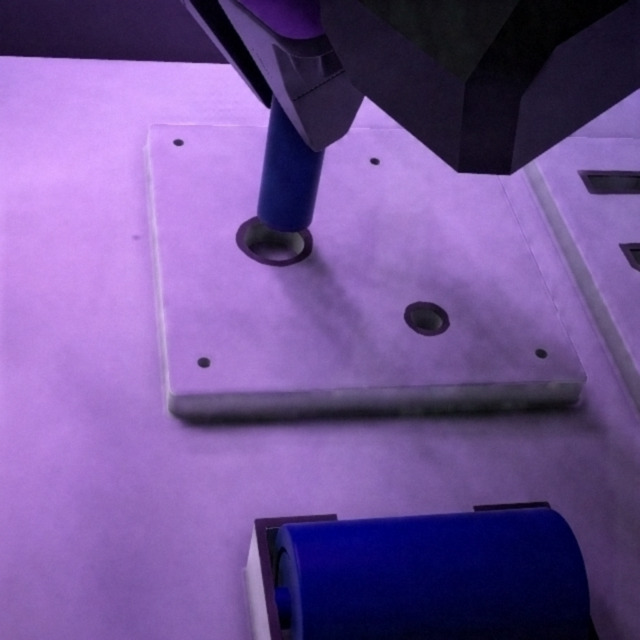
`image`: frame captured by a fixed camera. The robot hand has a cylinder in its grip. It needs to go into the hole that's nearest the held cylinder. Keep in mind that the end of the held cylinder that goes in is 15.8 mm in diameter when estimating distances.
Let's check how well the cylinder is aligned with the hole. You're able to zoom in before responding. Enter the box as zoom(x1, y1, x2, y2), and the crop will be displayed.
zoom(160, 100, 380, 320)
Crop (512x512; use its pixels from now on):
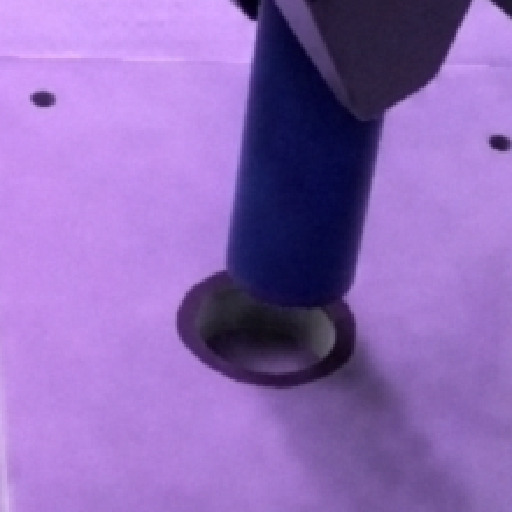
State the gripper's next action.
Shift the cylinder 2 mm left and 2 mm closer to the camera. Then push it straight in.
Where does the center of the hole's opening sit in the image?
(266, 325)
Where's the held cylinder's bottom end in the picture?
(289, 269)
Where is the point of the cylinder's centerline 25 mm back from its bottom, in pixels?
(317, 98)
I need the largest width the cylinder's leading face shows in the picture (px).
131 px
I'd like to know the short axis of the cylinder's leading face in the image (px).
82 px
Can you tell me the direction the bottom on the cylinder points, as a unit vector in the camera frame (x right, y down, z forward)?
[-0.15, 0.70, 0.70]
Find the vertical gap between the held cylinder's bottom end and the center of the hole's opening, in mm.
8 mm
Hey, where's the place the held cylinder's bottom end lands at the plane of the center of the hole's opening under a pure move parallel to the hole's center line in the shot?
(282, 317)
